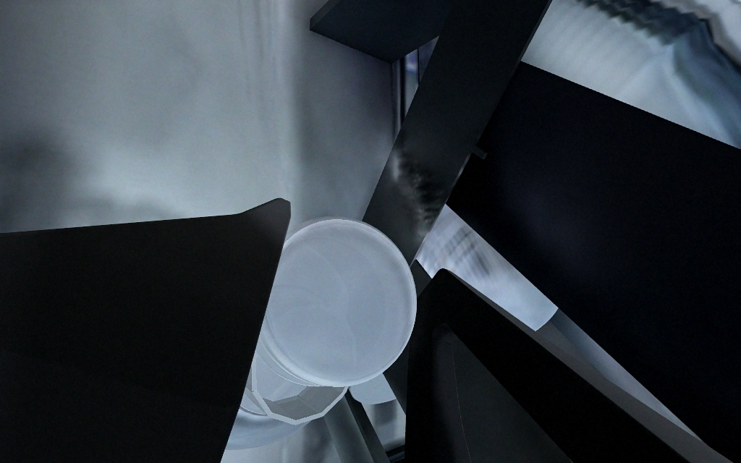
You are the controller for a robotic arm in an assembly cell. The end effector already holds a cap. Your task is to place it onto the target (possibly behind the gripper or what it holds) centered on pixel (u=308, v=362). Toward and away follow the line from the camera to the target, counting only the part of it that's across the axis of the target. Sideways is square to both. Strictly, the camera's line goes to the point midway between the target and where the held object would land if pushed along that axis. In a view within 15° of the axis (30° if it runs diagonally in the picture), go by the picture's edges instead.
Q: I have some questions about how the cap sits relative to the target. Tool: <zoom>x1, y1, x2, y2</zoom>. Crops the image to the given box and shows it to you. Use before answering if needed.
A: <zoom>150, 90, 520, 460</zoom>
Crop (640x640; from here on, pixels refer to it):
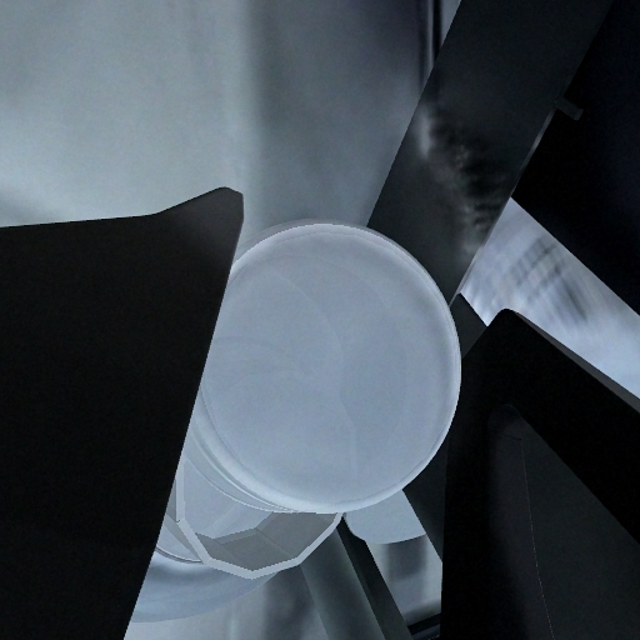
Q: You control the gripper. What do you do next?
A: Tilt the cap's tail end 6° down in the image and 15° farther from the camera, pivoting on its leading end. Move the cap 17 mm down in the image and 11 mm farther from the camera. Then guide it straight on.
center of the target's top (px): (274, 471)
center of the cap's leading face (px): (300, 370)
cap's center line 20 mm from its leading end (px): (344, 359)
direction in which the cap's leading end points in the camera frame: [-0.40, 0.24, 0.89]
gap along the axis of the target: 15 mm
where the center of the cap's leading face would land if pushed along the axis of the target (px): (260, 360)
